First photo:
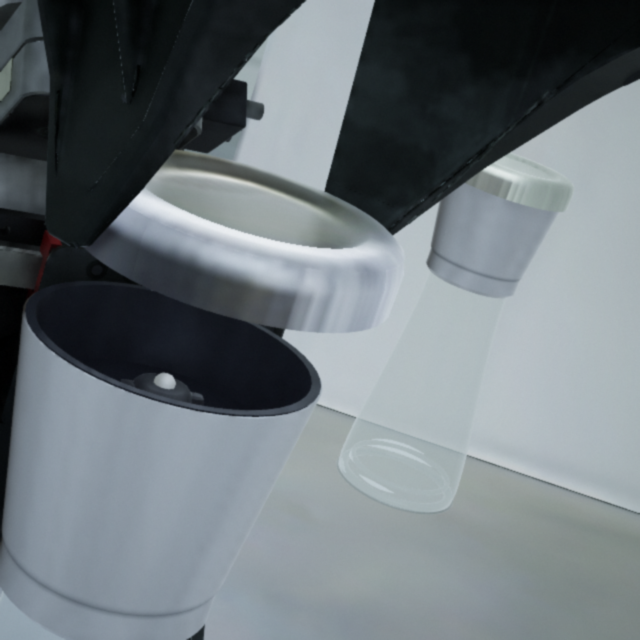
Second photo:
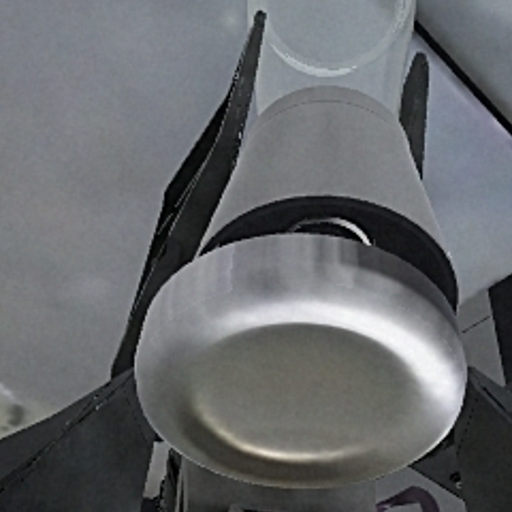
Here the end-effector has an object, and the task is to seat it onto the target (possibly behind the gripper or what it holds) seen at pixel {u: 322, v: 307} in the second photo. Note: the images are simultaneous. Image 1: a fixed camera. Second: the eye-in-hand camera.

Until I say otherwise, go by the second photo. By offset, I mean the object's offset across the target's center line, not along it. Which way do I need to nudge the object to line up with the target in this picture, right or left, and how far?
Right, 4.2 mm

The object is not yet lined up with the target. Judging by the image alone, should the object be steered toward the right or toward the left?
Toward the right

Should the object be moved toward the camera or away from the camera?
away from the camera

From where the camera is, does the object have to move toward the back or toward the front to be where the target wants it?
back
